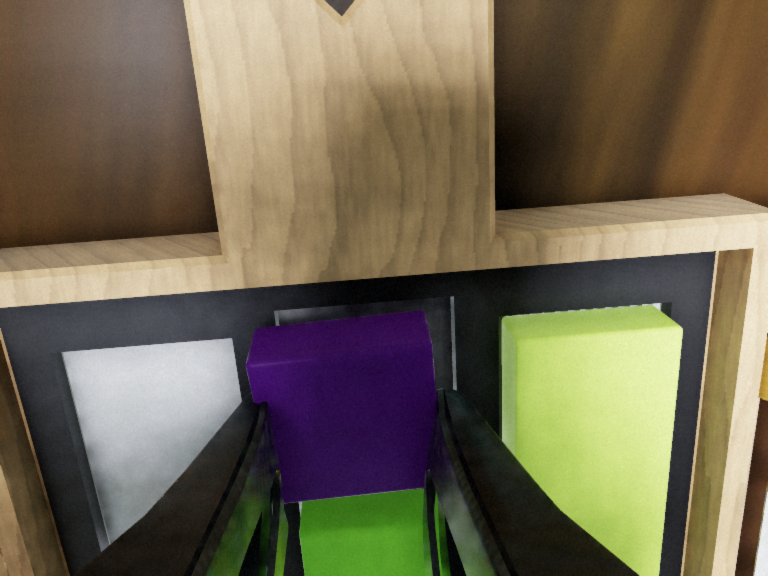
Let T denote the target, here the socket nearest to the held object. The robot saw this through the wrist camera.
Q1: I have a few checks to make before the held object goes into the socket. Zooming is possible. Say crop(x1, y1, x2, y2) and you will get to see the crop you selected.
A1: crop(150, 156, 570, 576)
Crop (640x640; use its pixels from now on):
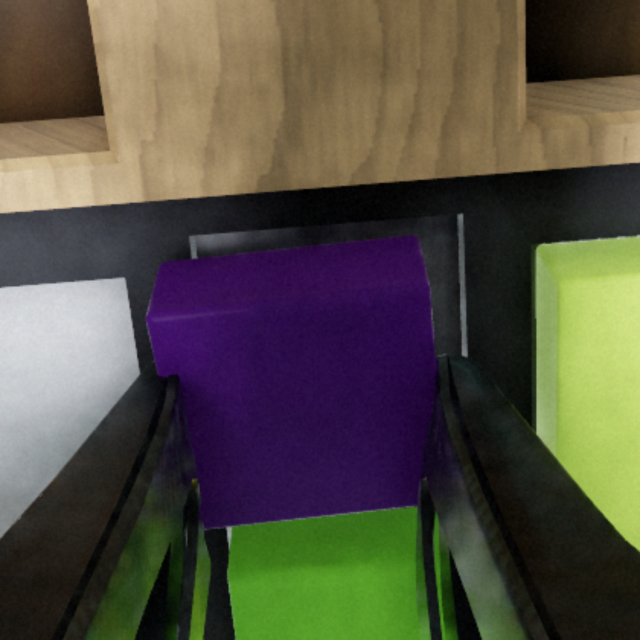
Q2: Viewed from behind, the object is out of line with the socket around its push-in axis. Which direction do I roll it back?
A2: Clockwise
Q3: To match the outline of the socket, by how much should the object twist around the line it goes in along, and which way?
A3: Clockwise, 2.1°.
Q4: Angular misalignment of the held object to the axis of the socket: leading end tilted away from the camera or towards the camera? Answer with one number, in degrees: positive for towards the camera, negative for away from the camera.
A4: 6.5
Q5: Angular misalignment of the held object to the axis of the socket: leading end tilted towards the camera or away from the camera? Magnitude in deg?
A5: towards, 6.5°
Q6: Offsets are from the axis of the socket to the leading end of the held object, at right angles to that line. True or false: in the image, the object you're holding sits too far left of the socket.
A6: True
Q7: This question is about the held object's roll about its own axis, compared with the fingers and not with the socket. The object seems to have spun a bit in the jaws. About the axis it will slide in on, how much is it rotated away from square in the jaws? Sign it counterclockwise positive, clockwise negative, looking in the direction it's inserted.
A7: 6.1°
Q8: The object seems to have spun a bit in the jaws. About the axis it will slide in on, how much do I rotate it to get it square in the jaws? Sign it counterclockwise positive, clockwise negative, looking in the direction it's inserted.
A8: -6.1°
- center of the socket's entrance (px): (336, 347)
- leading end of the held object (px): (303, 353)
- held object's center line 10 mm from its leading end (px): (304, 410)
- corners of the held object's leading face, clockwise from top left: (158, 259), (418, 231), (434, 438), (201, 463)
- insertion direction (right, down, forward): [-0.06, -0.32, 0.94]
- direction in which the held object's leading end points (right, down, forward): [-0.05, -0.43, 0.90]
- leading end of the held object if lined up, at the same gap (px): (337, 356)
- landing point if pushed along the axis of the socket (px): (303, 344)
